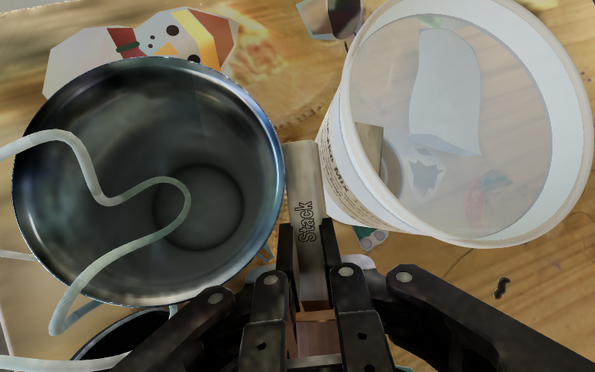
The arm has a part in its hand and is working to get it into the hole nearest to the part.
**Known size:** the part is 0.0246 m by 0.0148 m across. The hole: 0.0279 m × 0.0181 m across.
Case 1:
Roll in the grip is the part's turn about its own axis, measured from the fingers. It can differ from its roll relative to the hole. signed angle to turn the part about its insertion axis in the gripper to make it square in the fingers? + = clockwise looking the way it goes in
-9°

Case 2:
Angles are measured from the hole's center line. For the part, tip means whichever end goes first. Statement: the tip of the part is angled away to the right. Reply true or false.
true

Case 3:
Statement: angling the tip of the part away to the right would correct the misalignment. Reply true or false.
false

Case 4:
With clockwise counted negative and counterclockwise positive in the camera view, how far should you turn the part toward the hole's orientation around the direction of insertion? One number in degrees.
+17°

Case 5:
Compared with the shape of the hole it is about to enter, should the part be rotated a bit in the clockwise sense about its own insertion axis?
No

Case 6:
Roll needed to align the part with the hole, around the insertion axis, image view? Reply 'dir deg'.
ccw 17

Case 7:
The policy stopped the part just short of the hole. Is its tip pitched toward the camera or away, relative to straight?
Its tip is pitched away from the camera.

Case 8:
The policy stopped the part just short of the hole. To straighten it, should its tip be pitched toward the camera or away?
Its tip should be pitched toward the camera.
